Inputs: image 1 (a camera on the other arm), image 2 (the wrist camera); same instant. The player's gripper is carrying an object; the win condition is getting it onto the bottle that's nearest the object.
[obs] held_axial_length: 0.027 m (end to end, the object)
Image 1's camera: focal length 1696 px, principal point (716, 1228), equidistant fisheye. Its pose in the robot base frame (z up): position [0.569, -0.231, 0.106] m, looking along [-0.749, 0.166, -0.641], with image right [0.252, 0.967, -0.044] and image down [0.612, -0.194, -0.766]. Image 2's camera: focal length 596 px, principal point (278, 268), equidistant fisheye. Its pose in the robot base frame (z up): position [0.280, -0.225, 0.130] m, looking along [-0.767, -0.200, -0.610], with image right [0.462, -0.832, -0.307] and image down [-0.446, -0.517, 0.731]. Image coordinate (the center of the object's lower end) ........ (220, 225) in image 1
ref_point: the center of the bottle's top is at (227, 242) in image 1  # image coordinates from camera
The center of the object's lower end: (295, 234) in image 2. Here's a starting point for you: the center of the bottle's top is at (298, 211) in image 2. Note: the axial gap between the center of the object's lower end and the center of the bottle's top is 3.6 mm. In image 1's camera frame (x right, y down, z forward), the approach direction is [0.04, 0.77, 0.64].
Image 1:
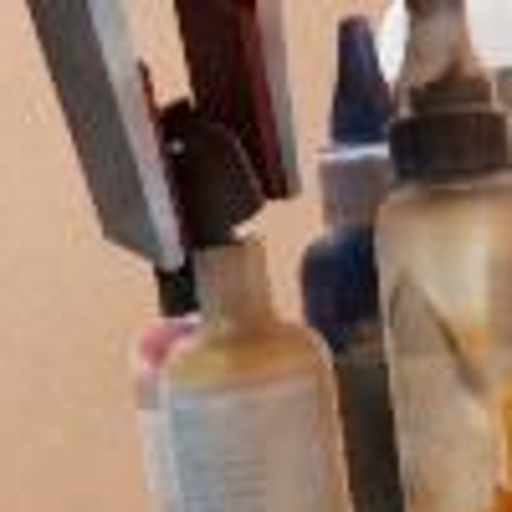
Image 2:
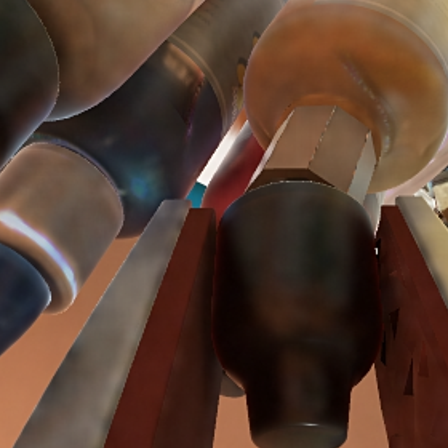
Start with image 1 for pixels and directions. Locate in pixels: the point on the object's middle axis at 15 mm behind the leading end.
(189, 159)
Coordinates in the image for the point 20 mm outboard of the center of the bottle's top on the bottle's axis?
(214, 144)
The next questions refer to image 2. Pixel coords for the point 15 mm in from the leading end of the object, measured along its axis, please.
(297, 338)
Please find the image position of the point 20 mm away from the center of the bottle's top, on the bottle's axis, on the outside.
(245, 336)
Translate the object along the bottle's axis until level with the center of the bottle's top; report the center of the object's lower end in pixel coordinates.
(303, 215)
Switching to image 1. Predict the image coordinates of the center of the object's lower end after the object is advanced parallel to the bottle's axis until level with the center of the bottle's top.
(223, 243)
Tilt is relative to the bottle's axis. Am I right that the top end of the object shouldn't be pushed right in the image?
No
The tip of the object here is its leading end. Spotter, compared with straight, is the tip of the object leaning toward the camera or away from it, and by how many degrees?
Away from the camera, 6°
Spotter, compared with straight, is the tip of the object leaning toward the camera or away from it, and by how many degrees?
Away from the camera, 6°
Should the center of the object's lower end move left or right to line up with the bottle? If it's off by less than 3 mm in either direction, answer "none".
none
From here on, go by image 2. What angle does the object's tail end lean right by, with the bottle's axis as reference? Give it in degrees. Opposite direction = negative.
18
